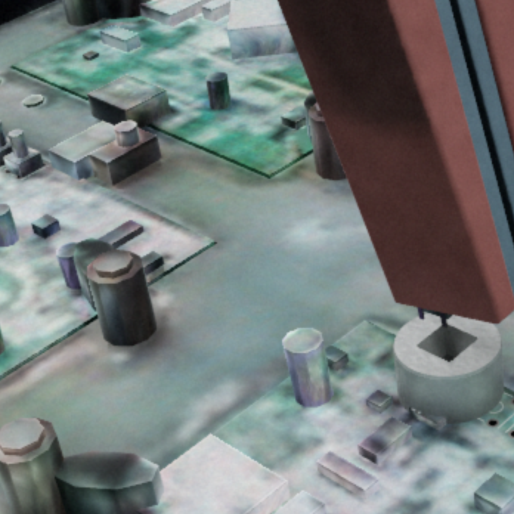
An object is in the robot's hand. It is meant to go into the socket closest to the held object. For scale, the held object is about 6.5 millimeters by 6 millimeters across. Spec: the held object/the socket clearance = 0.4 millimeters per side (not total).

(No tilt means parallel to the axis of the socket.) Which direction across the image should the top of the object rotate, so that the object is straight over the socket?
Right

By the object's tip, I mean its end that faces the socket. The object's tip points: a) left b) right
b

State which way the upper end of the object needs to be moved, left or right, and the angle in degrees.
Right, 5 degrees
